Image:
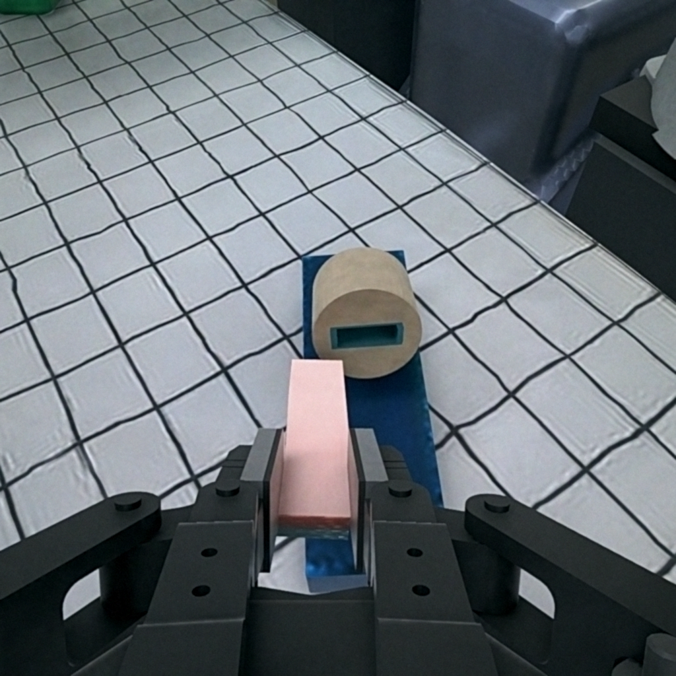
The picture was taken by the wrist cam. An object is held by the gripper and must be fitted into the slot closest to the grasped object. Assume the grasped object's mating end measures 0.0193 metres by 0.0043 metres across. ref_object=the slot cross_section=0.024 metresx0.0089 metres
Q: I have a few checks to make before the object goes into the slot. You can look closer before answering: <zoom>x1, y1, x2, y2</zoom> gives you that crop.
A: <zoom>210, 290, 470, 550</zoom>
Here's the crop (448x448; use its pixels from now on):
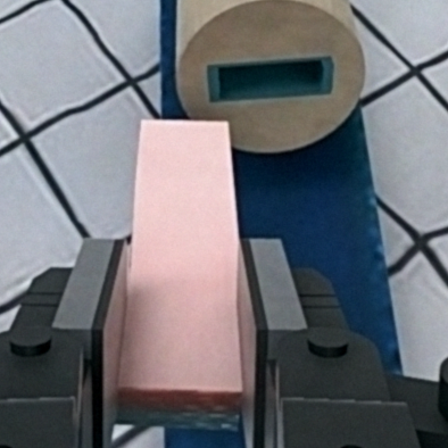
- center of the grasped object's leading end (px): [185, 127]

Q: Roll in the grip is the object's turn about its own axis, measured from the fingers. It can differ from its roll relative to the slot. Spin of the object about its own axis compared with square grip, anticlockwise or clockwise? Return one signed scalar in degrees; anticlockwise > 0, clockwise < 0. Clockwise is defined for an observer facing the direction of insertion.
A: 0.0

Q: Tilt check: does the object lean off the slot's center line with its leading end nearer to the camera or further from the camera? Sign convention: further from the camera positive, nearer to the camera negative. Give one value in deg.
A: 2.6

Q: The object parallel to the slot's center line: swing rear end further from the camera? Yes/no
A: yes
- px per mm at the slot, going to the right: 4.4
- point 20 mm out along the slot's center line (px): [277, 134]
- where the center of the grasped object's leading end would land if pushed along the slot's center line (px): [185, 95]
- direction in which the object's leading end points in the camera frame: [-0.02, -0.53, 0.85]
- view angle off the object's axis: 34.9°
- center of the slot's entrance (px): [270, 79]
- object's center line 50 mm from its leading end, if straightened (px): [183, 301]

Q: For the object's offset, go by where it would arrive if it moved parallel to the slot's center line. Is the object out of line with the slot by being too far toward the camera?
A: No

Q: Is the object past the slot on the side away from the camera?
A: Yes

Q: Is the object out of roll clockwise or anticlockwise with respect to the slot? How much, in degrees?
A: clockwise, 5.5°

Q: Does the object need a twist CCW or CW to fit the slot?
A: It needs a 5.5° twist CCW.
